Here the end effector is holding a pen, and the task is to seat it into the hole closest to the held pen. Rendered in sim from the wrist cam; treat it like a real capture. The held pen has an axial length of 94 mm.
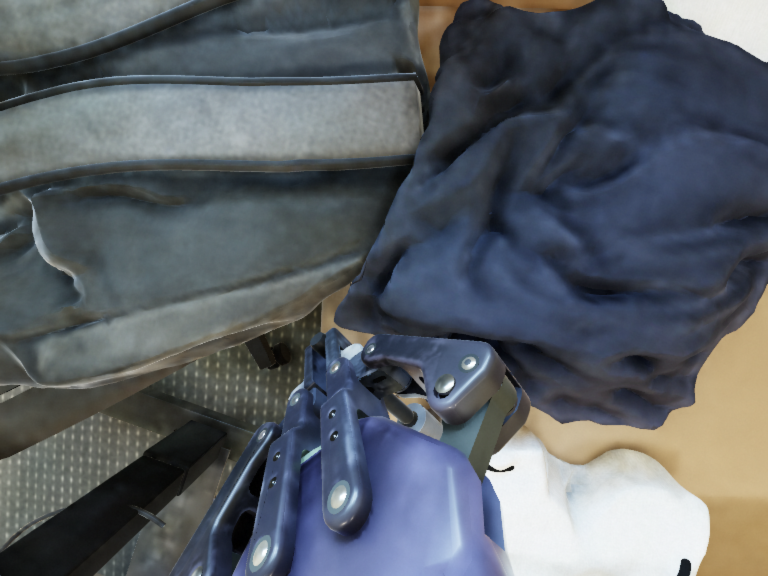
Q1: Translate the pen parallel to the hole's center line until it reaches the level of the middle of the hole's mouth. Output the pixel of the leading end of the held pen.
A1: (412, 421)
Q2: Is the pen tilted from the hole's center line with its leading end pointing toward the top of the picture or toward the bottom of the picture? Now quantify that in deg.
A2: 1° up
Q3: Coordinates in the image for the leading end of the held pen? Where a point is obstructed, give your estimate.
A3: (408, 417)
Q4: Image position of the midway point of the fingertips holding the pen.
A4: (331, 347)
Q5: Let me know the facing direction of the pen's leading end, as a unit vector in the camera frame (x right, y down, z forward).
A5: [0.58, 0.67, 0.47]
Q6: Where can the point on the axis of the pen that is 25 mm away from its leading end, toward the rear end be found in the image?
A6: (388, 400)
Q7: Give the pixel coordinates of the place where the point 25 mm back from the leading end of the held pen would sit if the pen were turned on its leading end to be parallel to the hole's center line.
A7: (388, 399)
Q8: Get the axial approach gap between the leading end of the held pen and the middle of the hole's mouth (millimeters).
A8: 5.4
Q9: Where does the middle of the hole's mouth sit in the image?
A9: (410, 419)
